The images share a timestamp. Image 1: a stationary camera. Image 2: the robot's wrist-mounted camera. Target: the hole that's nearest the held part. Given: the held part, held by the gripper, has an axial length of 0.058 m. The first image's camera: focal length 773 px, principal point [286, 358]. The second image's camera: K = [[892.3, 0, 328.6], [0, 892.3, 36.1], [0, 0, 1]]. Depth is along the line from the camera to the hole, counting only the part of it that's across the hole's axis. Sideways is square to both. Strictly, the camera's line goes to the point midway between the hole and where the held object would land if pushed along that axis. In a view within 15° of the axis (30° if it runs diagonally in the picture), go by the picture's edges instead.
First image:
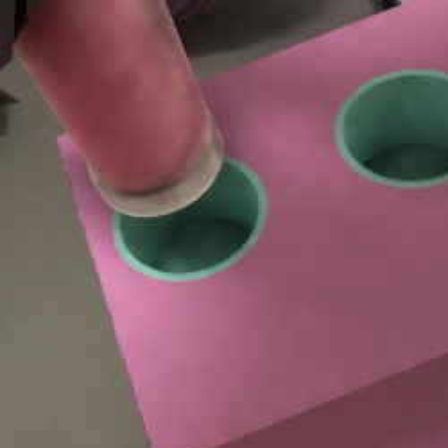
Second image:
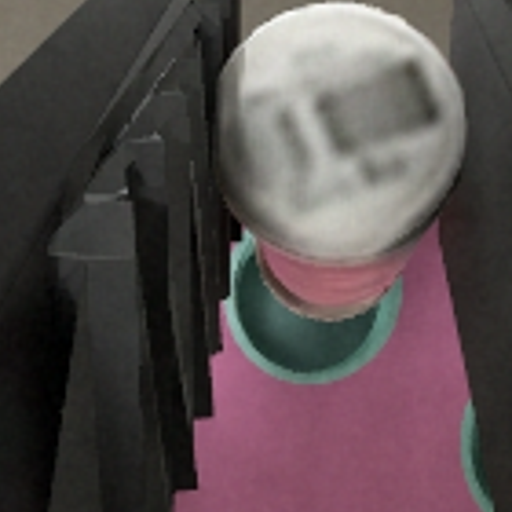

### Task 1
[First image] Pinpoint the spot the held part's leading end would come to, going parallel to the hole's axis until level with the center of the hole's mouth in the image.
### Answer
[171, 189]
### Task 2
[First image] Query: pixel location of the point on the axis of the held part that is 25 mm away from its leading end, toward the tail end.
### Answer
[92, 31]
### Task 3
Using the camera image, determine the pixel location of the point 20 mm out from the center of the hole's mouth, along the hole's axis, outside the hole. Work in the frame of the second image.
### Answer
[320, 274]
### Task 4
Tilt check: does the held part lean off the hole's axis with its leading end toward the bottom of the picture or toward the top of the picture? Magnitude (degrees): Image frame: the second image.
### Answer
down, 2.0°
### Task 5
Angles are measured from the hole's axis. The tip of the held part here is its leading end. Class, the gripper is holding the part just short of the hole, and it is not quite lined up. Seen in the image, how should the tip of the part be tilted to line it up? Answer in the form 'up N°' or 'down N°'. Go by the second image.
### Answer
up 2.0°
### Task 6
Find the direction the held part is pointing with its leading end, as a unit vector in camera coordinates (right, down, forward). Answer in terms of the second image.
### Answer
[-0.01, 0.37, 0.93]
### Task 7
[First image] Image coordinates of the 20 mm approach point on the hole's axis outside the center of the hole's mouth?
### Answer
[150, 118]
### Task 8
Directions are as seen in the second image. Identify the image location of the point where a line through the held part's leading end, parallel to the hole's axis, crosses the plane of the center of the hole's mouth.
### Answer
[329, 245]
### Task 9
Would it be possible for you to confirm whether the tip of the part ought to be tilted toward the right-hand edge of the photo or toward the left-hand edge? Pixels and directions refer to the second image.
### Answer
It ought to be tilted toward the left-hand edge.
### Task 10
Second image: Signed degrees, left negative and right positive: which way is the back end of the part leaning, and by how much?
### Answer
-3.0°
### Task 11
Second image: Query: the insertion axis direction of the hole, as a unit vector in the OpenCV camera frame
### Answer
[-0.06, 0.34, 0.94]
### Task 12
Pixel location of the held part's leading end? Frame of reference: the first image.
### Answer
[160, 164]
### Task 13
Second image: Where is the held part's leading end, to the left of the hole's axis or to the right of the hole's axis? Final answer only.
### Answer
right
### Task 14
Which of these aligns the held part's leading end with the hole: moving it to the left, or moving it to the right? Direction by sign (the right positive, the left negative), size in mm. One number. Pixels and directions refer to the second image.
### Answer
-2.2
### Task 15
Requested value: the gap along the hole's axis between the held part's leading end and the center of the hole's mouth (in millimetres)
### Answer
6.0 mm
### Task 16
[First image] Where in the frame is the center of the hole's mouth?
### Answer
[188, 213]
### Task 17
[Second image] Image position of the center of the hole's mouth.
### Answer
[313, 286]
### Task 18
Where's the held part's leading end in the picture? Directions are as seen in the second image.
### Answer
[331, 240]
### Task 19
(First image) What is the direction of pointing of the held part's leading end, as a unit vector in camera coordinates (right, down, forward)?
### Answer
[0.21, 0.45, 0.87]
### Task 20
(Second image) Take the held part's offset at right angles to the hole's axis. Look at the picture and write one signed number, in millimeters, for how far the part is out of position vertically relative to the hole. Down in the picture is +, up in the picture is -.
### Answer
-5.8 mm
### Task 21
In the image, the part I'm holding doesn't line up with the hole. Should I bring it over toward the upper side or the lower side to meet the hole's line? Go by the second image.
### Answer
lower
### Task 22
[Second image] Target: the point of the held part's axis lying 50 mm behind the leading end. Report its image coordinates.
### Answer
[338, 147]
